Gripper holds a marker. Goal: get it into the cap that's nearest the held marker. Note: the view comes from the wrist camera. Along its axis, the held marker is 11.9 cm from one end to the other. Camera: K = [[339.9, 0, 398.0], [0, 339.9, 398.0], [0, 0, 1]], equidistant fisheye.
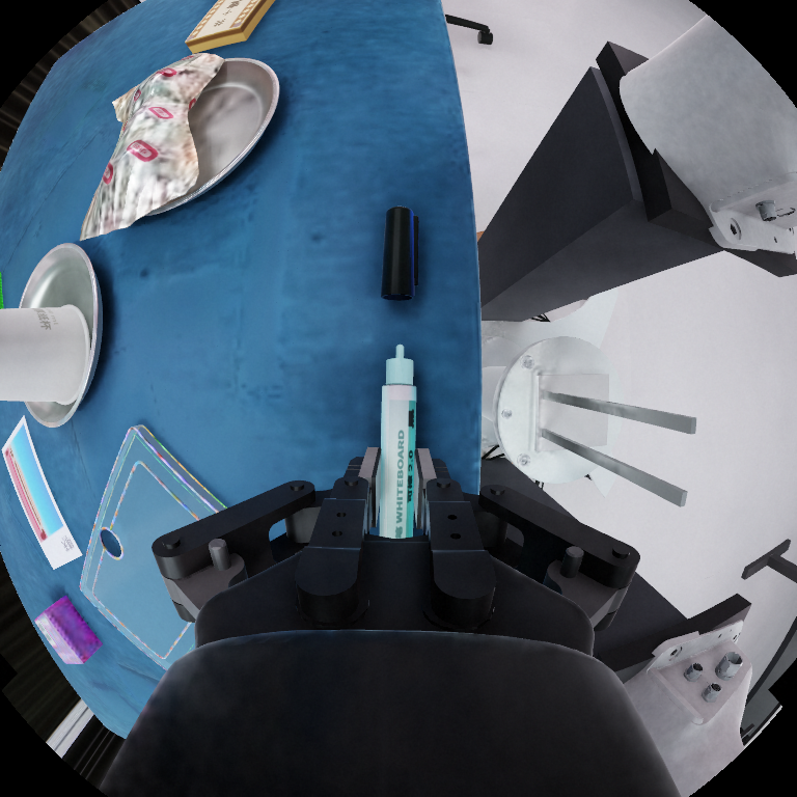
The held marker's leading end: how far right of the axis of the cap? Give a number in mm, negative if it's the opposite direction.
1.7
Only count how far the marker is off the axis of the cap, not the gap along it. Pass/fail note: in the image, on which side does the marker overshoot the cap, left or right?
Right
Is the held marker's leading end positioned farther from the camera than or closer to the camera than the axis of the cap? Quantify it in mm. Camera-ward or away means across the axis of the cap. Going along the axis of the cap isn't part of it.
Can't tell exactly from this view: somewhere between 9.0 mm closer and 2.0 mm farther. A closer look or another angle would help.
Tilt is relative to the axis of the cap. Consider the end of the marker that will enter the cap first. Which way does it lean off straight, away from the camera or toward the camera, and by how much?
Away from the camera, 9°
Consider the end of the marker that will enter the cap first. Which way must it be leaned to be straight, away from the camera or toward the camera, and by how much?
Toward the camera, 9°
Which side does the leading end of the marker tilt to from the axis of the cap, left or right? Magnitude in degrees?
0 degrees
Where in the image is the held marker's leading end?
(400, 344)
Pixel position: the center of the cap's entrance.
(397, 297)
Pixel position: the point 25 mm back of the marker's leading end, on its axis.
(399, 397)
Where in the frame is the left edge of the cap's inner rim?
(383, 297)
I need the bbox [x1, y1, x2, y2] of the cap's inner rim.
[383, 294, 411, 300]
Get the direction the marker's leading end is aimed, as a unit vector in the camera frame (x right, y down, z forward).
[0.02, -1.00, 0.06]
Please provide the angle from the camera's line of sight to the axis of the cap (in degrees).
78
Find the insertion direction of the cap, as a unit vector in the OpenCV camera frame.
[0.02, -1.00, -0.09]
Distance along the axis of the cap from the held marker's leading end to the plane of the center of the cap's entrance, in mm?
22.8 mm
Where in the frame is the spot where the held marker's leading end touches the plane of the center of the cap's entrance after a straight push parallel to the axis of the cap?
(401, 296)
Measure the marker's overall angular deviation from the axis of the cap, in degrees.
9
